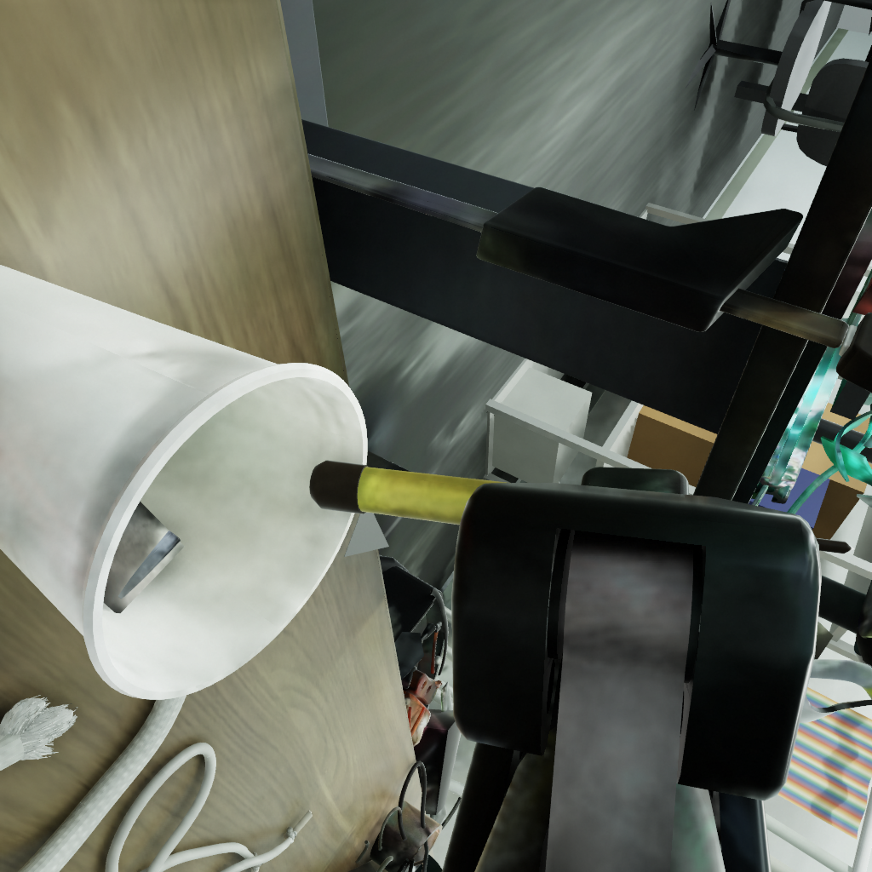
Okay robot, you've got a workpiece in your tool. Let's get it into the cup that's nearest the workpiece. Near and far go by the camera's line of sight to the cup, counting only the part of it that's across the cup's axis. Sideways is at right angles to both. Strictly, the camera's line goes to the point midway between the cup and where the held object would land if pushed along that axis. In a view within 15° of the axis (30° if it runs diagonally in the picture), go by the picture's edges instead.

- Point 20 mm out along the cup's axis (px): (321, 576)
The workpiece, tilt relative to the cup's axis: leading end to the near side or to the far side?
Near side
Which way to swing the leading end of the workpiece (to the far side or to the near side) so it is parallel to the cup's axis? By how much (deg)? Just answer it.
3 degrees to the far side
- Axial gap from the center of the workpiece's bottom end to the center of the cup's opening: 2 mm
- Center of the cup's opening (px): (255, 537)
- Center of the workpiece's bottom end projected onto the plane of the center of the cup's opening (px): (310, 481)
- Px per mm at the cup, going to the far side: 2.2
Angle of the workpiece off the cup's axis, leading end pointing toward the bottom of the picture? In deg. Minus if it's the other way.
+18
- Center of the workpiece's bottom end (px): (316, 484)
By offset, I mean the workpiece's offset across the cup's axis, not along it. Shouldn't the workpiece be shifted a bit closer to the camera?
Yes
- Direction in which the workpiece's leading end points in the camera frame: [-0.96, -0.12, 0.25]
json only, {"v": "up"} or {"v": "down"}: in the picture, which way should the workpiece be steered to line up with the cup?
{"v": "down"}
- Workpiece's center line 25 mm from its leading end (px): (410, 498)
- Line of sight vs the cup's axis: 60 degrees
